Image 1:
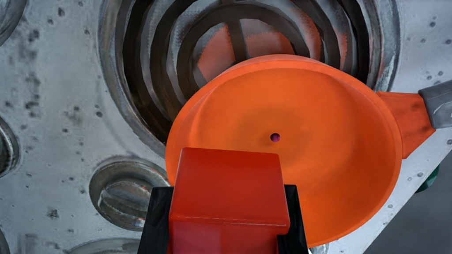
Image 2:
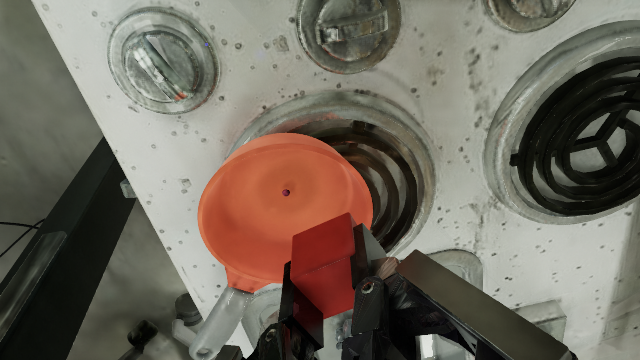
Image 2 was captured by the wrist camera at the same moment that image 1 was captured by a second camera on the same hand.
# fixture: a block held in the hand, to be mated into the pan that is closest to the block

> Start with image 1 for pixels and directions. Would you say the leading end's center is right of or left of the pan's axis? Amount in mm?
18.9 mm left
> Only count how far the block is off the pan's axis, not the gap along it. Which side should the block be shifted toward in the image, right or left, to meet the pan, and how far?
Right, 18.9 mm
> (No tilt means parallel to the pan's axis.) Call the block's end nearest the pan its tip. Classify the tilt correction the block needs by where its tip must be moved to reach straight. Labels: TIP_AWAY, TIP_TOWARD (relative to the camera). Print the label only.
TIP_AWAY
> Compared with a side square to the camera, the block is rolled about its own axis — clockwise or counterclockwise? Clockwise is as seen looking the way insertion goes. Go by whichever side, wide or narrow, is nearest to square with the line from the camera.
Clockwise
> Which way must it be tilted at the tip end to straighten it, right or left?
right
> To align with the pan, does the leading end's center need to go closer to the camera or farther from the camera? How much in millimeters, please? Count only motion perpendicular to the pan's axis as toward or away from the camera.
10.5 mm farther
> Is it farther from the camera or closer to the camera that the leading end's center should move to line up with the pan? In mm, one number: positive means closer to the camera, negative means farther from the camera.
-10.5
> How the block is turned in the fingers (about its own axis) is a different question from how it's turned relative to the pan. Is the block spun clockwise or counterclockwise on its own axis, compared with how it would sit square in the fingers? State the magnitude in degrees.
7 degrees clockwise
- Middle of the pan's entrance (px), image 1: (280, 170)
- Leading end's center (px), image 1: (227, 184)
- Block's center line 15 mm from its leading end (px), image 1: (226, 218)
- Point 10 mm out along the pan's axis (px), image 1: (281, 186)
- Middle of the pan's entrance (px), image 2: (286, 221)
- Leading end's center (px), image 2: (333, 244)
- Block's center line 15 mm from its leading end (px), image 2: (335, 266)
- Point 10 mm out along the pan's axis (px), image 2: (287, 233)
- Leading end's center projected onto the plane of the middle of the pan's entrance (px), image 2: (328, 216)
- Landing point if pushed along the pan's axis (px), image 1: (231, 146)
